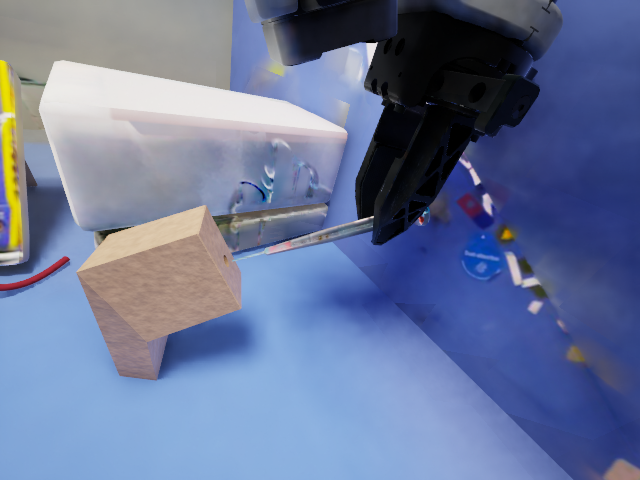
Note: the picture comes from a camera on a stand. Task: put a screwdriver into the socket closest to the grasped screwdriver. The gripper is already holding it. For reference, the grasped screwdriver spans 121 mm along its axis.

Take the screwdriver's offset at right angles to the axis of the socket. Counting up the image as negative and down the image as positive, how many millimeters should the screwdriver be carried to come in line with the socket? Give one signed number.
-1 mm
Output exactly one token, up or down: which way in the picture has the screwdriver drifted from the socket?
down
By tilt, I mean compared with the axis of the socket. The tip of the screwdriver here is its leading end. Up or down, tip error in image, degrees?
Up 3.6°
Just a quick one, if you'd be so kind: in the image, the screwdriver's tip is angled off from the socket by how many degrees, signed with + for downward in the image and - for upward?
-3.6°
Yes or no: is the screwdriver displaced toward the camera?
No
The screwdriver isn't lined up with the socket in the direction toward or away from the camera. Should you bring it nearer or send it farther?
Nearer
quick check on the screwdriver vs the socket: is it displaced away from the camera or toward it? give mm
away from the camera, 10 mm
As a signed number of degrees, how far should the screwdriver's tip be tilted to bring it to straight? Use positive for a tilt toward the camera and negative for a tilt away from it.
-4.0°
